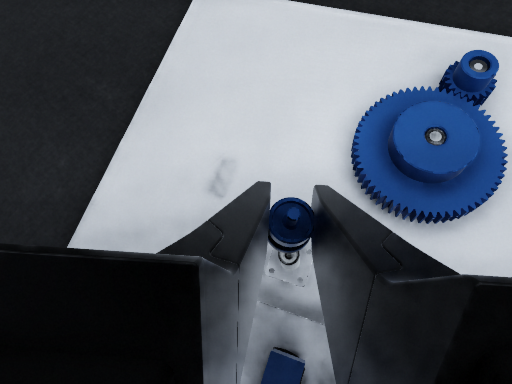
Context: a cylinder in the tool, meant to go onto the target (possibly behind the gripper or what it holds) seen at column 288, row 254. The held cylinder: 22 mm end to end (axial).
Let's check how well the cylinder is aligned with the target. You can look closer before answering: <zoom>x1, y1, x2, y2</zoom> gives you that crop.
<zoom>240, 190, 340, 290</zoom>
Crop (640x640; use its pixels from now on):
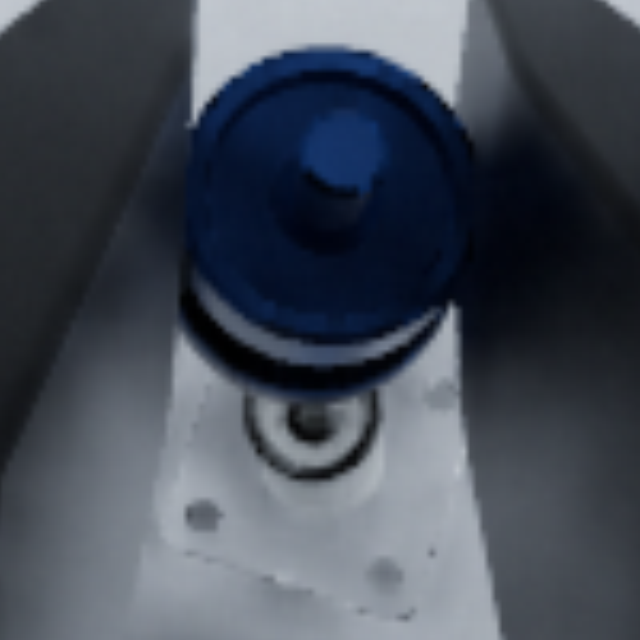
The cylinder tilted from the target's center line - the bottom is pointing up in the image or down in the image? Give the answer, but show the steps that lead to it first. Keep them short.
Bottom at [305, 259]
20 mm back along its center line: [340, 163]
If it were straight, that would be at [284, 136]
The difference has a component of 27.4 px down in the image
At about 23.25 px/mm, that's 27.4 / 23.25 = 1.2 mm
Its top leans asin(1.2 / 20) = 3° that way, so its bottom points up in the image
So: Up
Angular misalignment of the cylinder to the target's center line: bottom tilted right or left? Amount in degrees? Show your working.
Bottom at [305, 259]
20 mm back along its center line: [340, 163]
If it were straight, that would be at [284, 136]
The difference has a component of 55.1 px right
At about 24.37 px/mm, that's 55.1 / 24.37 = 2.3 mm
Its top leans asin(2.3 / 20) = 7° that way, so its bottom points left
So: Left, 7°
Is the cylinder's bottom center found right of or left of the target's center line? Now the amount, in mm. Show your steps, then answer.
Bottom at [305, 259], target at [311, 409]
Gap along the axis ≈ 29.7 mm
Pushed straight on, it lands at [327, 382]
Its miss has a component of 16.7 px right
Scale that way ≈ 16.6 px/mm
Offset = 16.7 / 16.6 = 1.0 mm
So: Right, 1.0 mm
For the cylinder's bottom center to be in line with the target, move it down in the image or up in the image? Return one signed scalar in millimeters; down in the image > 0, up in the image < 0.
1.6
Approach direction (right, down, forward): [0.12, 0.35, 0.93]
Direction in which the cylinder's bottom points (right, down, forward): [0.01, 0.29, 0.96]
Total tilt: 7°
